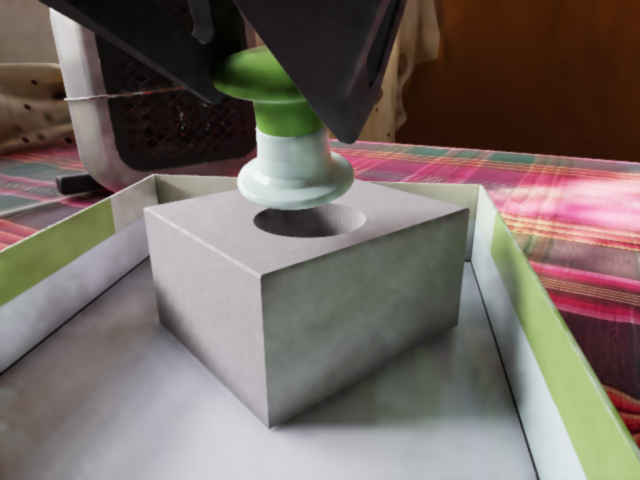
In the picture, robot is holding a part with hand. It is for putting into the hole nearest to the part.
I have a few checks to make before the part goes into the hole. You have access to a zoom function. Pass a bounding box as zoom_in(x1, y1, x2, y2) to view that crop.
zoom_in(170, 30, 530, 390)
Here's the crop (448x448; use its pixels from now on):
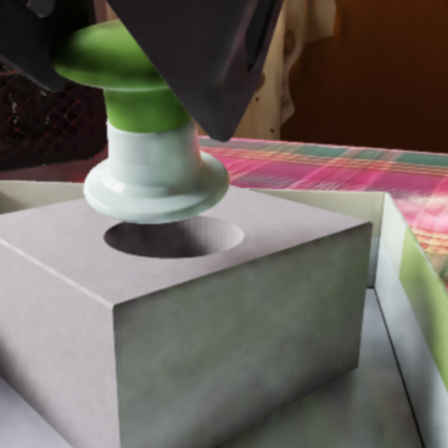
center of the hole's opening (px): [173, 234]
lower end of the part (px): [157, 186]
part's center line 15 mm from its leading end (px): [151, 120]
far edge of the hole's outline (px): [172, 214]
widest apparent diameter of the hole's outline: 140 px
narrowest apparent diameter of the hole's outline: 44 px
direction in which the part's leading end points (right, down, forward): [0.05, 0.81, 0.58]
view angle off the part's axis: 61°
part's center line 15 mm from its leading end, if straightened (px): [155, 115]
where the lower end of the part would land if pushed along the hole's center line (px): [158, 248]
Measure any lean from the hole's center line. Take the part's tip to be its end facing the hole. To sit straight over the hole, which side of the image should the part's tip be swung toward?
Left
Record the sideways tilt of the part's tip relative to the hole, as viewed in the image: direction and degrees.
Right, 3°
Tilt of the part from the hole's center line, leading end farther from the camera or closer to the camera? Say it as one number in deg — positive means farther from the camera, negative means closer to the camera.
15
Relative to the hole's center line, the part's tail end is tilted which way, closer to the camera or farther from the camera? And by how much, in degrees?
15° closer
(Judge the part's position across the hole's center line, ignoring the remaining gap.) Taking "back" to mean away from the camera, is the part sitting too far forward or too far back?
too far forward
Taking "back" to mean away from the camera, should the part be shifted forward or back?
back
